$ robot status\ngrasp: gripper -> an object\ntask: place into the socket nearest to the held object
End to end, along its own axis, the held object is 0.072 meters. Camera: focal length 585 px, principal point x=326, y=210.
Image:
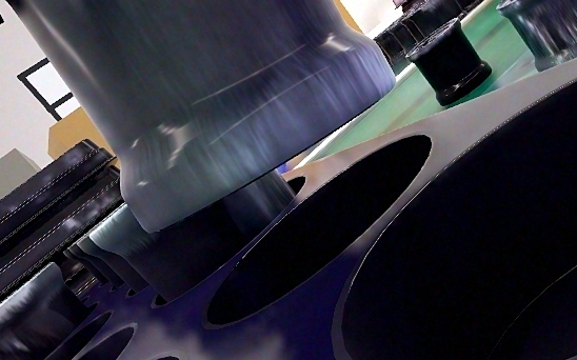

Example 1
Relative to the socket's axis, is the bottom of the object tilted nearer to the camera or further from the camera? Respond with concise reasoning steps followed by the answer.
If it were straight, the object would be seen about 84° from end-on
It's seen about 86° from end-on
Its top leans 86 - 84 = 2° further from the camera, so its bottom points nearer to the camera
=> nearer
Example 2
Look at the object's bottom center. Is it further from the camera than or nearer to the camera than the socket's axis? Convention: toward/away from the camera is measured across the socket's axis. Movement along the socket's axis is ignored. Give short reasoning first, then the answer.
Bottom at x=273, y=156, socket at x=315, y=223
Gap along the axis ≈ 20.7 mm
Pushed straight in, it lands at x=324, y=220
Its miss has a component of 2.9 px nearer to the camera
Scale that way ≈ 0.9 px/mm
Offset = 2.9 / 0.9 = 3.2 mm
=> nearer
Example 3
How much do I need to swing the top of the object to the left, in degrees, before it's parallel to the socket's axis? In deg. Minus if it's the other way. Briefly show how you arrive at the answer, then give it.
Bottom at x=273, y=156
30 mm back along its center line: x=207, y=48
If it were straight, that would be at x=192, y=57
The difference has a component of 17.0 px to the right
At about 4.22 px/mm, that's 17.0 / 4.22 = 4.0 mm
Its top leans asin(4.0 / 30) = 8° that way, so its bottom points to the left
=> +8
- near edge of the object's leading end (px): x=282, y=165
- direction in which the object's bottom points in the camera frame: [0.51, 0.84, 0.19]
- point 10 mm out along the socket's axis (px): x=291, y=194
